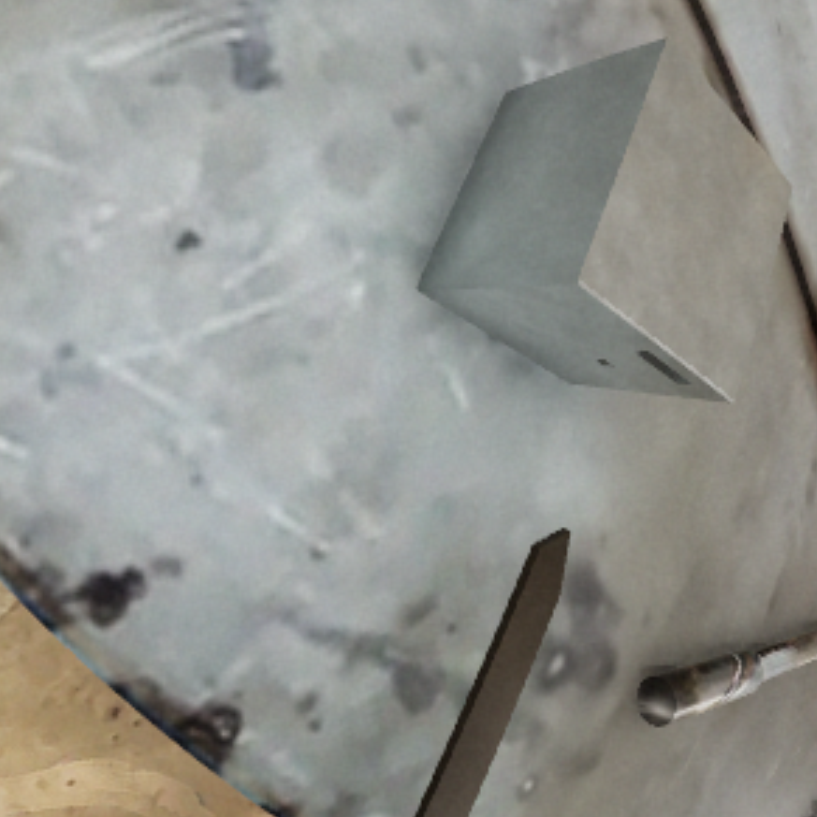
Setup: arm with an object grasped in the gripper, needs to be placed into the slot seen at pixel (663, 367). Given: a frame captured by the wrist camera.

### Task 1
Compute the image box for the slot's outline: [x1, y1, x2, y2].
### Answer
[630, 349, 693, 385]

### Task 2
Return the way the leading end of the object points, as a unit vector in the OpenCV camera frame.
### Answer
[0.37, -0.91, 0.18]

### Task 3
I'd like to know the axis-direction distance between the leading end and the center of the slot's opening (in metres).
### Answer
0.0270 m

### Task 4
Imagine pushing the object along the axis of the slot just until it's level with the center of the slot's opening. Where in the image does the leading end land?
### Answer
(622, 368)

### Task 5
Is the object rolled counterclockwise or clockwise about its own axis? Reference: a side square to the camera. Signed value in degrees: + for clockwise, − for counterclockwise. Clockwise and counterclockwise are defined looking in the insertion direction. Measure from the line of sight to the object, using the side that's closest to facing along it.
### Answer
-34

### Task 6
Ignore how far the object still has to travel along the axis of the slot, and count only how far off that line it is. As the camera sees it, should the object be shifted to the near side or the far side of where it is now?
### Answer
the near side

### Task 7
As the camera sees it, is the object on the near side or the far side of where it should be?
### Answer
the far side

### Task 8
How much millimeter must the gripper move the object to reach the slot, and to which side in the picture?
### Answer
5.9 mm to the right

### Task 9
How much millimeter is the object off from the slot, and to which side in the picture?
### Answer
5.9 mm to the left
